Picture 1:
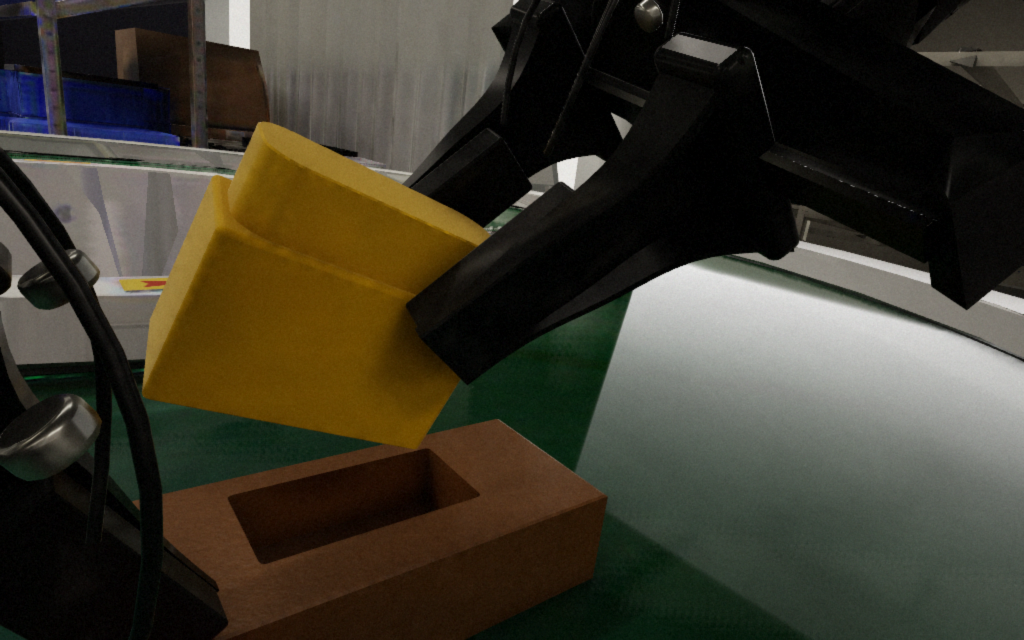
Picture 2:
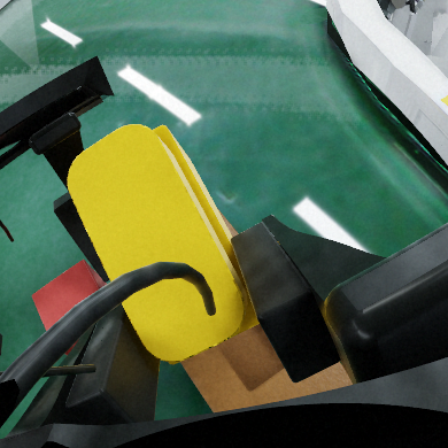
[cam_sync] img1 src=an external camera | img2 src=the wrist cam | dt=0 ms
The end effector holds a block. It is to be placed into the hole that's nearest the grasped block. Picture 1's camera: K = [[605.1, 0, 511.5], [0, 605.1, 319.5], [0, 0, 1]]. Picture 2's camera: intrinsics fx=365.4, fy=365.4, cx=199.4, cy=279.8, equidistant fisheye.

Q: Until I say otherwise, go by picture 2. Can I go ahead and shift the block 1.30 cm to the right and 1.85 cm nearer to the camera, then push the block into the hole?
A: No. Tilt the block's back end 7 deg to the right and 23 deg further from the camera, pivoting on its bottom. Roll it 9 deg anticlockwise, as seen from its back end. Then make that move, and guide it straight in.
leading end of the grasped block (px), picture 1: x=290, y=387
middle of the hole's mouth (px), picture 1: x=359, y=496
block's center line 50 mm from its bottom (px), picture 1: x=384, y=210
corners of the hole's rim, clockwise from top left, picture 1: x=226, y=496, x=428, y=447, x=482, y=495, x=260, y=565
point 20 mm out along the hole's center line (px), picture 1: x=363, y=434
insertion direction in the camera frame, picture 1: [-0.12, 0.95, 0.28]
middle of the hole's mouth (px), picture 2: x=238, y=315
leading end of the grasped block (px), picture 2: x=191, y=247
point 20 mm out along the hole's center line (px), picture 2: x=237, y=301
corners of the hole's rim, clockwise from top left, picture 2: x=172, y=281, x=227, y=246, x=307, y=350, x=249, y=392
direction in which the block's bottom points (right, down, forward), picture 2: [0.16, -0.05, 0.99]
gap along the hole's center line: 3.98 cm
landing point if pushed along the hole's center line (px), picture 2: x=203, y=284
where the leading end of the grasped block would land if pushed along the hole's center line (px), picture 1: x=287, y=527
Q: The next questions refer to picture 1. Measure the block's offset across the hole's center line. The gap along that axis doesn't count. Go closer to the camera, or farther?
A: Farther.
